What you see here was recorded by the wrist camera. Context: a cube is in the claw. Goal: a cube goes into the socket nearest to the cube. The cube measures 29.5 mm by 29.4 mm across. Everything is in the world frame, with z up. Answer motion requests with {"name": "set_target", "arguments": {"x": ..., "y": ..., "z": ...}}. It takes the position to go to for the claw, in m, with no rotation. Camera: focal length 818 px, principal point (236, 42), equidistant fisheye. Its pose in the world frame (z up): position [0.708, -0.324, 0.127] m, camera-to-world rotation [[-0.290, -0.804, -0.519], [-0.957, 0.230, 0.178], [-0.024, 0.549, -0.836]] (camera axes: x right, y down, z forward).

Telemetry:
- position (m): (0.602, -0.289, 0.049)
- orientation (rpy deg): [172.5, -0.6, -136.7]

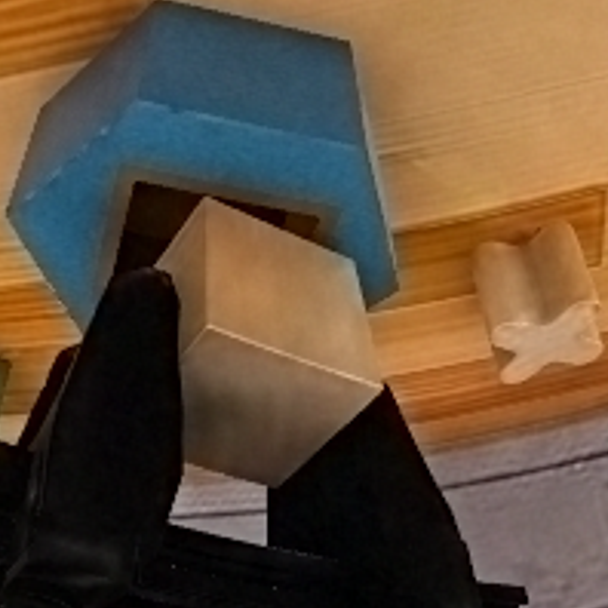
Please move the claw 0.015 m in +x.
{"name": "set_target", "arguments": {"x": 0.617, "y": -0.289, "z": 0.049}}
